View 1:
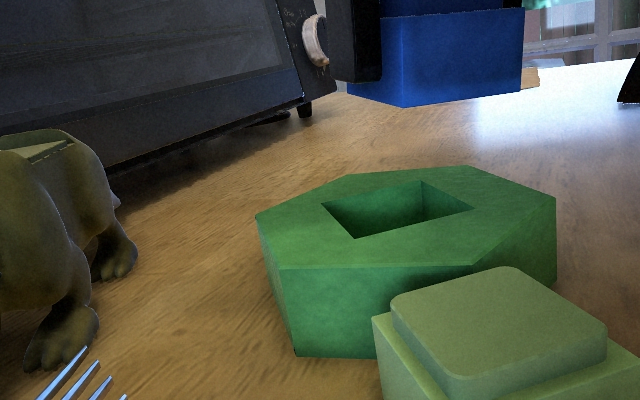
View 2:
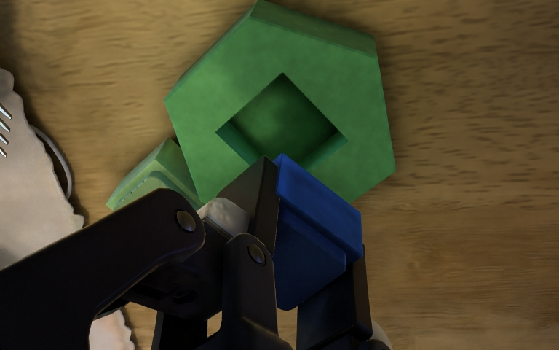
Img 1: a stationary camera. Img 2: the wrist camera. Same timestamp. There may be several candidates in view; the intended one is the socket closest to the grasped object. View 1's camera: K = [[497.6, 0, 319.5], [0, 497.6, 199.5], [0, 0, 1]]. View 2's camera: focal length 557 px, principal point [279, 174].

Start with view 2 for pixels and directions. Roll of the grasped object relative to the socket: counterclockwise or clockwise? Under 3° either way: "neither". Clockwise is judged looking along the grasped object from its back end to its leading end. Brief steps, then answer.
Across its leading end, its midline runs from [247, 184] to [325, 240]
Matched to the socket, that would run from [251, 181] to [322, 243]
So it's rolled about 5° counterclockwise
Answer: Counterclockwise

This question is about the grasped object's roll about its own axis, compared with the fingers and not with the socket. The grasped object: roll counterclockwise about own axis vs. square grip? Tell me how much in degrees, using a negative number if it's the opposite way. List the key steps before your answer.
Across its leading end, its midline runs from [247, 184] to [325, 240]
Square in the fingers, that would run from [251, 181] to [322, 243]
So it's rolled about 5° counterclockwise
Answer: 5

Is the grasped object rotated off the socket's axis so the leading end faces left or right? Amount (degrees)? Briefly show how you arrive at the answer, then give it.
Leading end at [288, 213]
20 mm back along its center line: [283, 258]
If it were straight, that would be at [282, 253]
The difference has a component of 1.8 px right
At about 3.57 px/mm, that's 1.8 / 3.57 = 0.5 mm
Its back end leans asin(0.5 / 20) = 1° that way, so its leading end points left
Answer: 1° left

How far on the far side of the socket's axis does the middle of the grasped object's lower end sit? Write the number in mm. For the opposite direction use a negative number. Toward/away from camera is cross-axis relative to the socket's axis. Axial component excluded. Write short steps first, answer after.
View 2: leading end at [288, 213], socket at [281, 136]
View 1: leading end at [427, 92], socket at [391, 205]
Let g be the gap along the axis, d the offset away from view 2's camera, and s the offset to the right in view 2
s ≈ 6.4 mm
In view 2 it looks 22.8 mm out along the axis: 0.45 g + 0.89 d - 0.03 s = 22.8
In view 1 it looks 28.0 mm out along the axis: 0.94 g - 0.18 d + 0.28 s = 28.0
Solving: g = 29.9 mm, d = 10.7 mm
Answer: 10.7

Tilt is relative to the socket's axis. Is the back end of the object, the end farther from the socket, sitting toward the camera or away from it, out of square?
Away from it

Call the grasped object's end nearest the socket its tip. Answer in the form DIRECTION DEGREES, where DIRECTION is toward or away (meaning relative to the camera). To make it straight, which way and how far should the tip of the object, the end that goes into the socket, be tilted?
away 5
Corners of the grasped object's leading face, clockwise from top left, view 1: [346, 93], [446, 81], [521, 91], [402, 108]
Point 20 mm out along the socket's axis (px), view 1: [383, 136]
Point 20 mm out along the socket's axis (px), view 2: [275, 164]
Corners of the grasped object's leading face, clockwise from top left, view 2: [216, 213], [282, 151], [361, 212], [292, 266]
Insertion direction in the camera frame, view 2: [0.09, -0.50, 0.86]
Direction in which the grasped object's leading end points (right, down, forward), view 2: [0.08, -0.57, 0.82]
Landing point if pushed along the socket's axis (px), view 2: [294, 166]
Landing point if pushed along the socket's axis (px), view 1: [437, 200]

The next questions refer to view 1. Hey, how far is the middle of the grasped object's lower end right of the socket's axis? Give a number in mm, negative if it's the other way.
12.6
